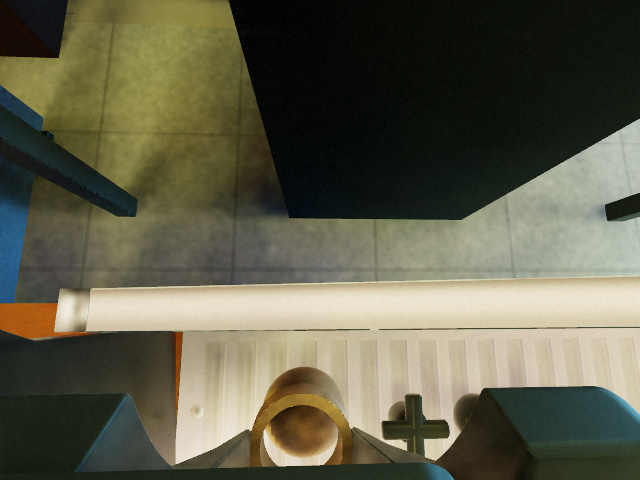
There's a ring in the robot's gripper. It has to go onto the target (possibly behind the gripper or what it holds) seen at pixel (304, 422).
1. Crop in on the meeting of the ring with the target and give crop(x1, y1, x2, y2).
crop(230, 350, 360, 480)
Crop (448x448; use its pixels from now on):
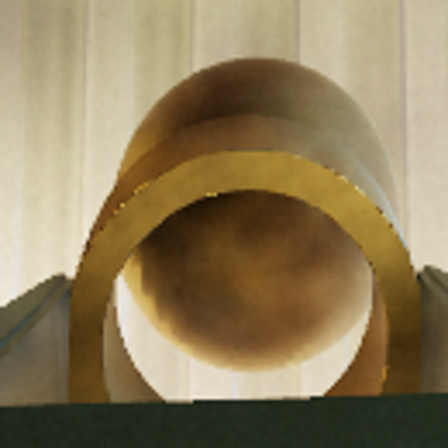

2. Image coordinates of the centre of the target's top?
[257, 249]

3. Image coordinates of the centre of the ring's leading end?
[244, 286]

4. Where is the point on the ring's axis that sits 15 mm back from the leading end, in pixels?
[245, 339]

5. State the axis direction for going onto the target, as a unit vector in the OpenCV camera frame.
[-0.05, 0.20, 0.98]

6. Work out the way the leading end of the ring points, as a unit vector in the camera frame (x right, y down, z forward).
[-0.06, 0.14, 0.99]

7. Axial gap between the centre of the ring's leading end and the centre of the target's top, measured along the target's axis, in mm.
2.5 mm

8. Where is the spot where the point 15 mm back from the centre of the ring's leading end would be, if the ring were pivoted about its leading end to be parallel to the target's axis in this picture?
[245, 330]

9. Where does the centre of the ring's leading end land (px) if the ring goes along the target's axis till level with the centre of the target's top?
[244, 280]

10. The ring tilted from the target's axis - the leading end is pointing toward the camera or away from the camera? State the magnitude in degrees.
Toward, 3°

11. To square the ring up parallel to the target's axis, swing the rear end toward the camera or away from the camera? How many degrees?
Toward, 3°

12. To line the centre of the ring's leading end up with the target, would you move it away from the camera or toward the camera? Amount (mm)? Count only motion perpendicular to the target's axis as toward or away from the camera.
Toward, 3.5 mm

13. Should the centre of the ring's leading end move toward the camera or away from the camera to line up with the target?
Toward

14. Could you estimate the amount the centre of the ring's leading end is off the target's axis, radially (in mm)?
3.9 mm
